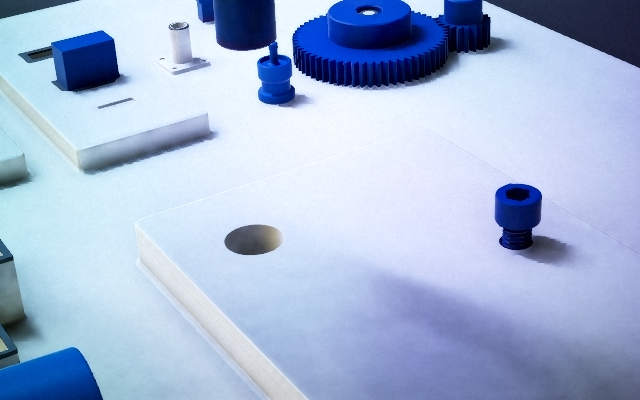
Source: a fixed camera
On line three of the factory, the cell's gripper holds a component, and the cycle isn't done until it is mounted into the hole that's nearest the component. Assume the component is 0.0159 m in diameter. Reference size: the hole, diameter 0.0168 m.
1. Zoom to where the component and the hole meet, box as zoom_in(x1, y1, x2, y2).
zoom_in(50, 0, 420, 370)
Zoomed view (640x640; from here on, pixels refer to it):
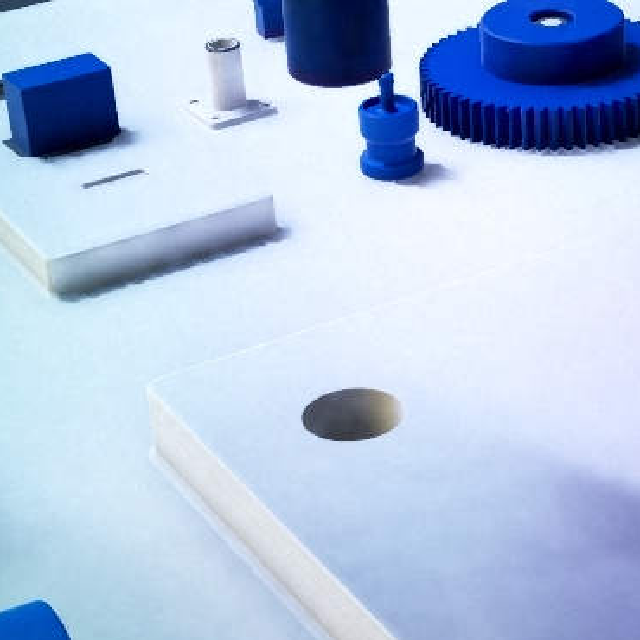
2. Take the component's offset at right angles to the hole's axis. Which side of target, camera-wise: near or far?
Far.
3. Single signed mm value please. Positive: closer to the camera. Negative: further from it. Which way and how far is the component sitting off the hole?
-4.3
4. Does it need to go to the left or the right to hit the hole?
left
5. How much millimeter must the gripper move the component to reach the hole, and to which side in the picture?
2.6 mm to the left
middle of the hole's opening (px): [353, 413]
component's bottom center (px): [340, 69]
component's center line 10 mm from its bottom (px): [335, 7]
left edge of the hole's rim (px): [301, 418]
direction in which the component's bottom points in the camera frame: [0.04, 0.87, 0.48]
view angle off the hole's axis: 59 degrees
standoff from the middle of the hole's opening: 58.1 mm
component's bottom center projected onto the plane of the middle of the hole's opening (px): [368, 399]
